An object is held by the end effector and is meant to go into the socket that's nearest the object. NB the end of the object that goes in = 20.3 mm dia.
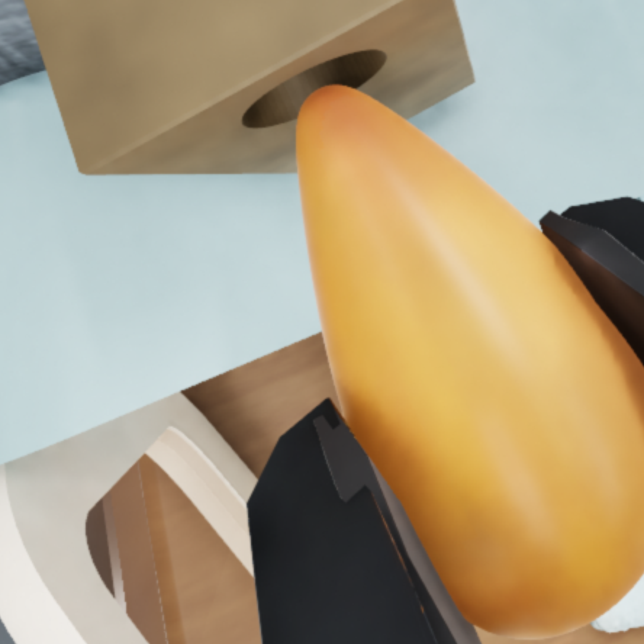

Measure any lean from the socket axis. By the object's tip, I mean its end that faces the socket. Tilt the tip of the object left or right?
Right
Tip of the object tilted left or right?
Left
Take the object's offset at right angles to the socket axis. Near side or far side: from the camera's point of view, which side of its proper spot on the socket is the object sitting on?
Near side
